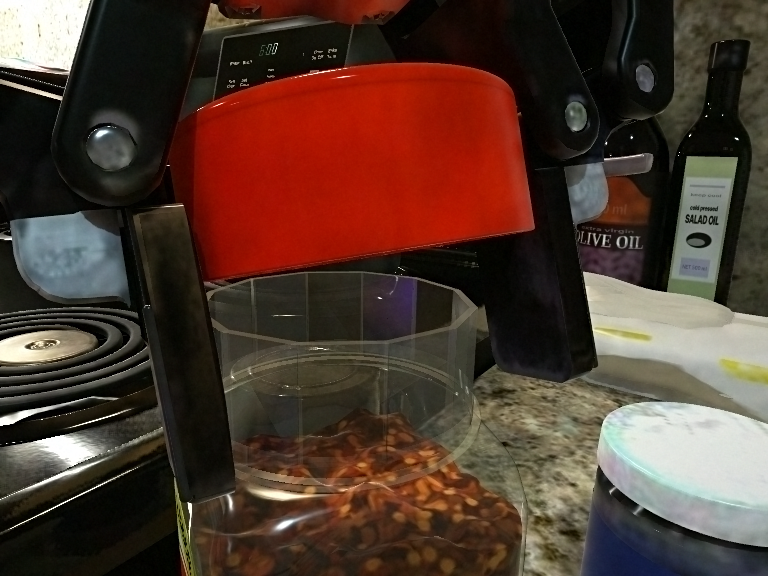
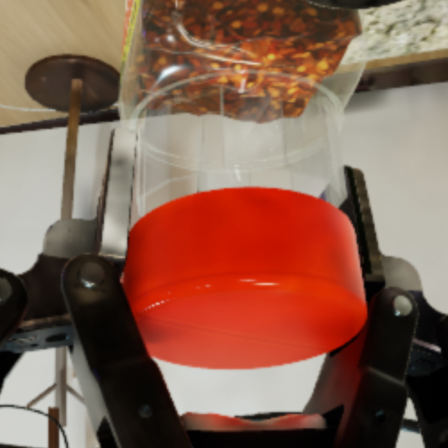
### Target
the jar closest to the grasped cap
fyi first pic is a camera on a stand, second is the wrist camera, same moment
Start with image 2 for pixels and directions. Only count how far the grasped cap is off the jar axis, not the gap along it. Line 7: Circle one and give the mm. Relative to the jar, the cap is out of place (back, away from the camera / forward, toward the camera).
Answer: Back, away from the camera, 7.7 mm
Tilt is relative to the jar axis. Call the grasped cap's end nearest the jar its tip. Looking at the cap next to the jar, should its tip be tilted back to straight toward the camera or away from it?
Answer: Its tip should be tilted back toward the camera.
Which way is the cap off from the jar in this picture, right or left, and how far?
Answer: Left, 0.7 mm
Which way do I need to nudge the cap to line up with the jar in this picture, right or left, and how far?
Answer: Right, 0.7 mm
